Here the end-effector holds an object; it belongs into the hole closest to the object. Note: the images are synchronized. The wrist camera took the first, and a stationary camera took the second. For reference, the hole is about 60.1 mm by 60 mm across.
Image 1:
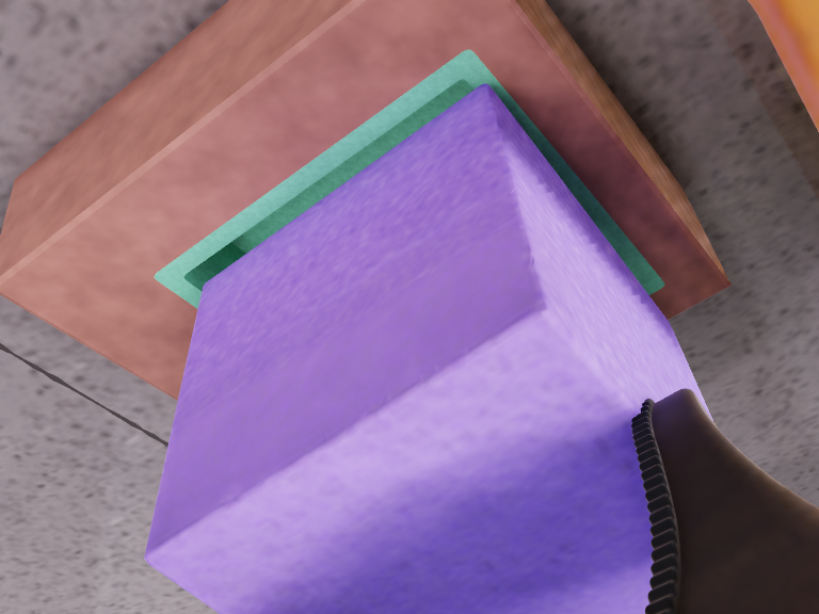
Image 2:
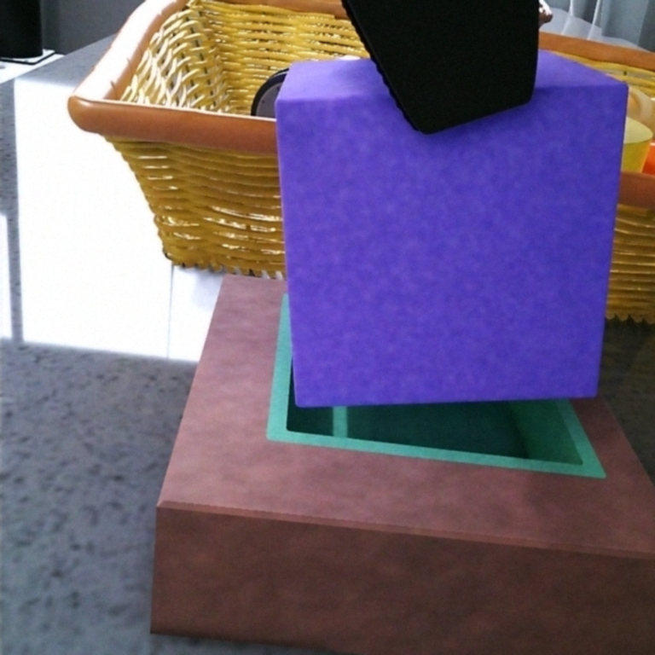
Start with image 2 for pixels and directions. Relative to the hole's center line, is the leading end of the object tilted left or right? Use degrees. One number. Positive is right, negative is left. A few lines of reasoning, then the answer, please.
Leading end at (430, 340)
30 mm back along its center line: (430, 214)
If it were straight, that would be at (457, 217)
The difference has a component of 26.7 px left
At about 4.71 px/mm, that's 26.7 / 4.71 = 5.7 mm
Its tail end leans asin(5.7 / 30) = 11° that way, so its leading end points right
So: 11

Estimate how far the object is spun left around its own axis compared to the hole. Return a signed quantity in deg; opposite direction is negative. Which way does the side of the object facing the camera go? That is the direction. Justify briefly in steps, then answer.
Across its leading end, its midline runs from (301, 345) to (560, 335)
Matched to the hole, that would run from (301, 346) to (559, 335)
So it's rolled about 1° left
So: 1

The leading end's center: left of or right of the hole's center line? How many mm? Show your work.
Leading end at (430, 340), hole at (421, 372)
Gap along the axis ≈ 6.9 mm
Pushed straight in, it lands at (424, 366)
Its miss has a component of 1.9 px right
Scale that way ≈ 4.35 px/mm
Offset = 1.9 / 4.35 = 0.4 mm
So: Right, 0.4 mm

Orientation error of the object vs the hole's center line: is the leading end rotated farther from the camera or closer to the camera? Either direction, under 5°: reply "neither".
neither

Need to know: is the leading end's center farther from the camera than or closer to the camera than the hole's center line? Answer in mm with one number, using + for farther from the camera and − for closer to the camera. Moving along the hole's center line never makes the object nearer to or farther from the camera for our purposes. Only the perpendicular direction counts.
2.9

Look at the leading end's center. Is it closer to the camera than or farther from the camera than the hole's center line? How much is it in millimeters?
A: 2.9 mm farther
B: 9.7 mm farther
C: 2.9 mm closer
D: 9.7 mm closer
A

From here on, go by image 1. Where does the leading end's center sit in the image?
(443, 303)

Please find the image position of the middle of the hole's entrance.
(422, 281)

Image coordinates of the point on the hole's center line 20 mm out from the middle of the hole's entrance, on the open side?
(437, 364)

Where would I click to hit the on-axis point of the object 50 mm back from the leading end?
(471, 519)

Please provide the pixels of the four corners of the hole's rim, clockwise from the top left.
(180, 277), (463, 77), (643, 284), (392, 426)

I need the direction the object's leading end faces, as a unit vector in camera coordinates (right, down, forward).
[-0.05, -0.58, 0.81]

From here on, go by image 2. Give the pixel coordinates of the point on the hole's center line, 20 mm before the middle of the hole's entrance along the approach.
(438, 293)

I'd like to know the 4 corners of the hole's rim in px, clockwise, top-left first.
(296, 300), (521, 328), (584, 465), (285, 431)

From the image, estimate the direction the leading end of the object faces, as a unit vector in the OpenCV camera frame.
[0.05, 0.91, 0.41]

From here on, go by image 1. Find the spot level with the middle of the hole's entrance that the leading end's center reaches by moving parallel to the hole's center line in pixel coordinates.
(437, 276)
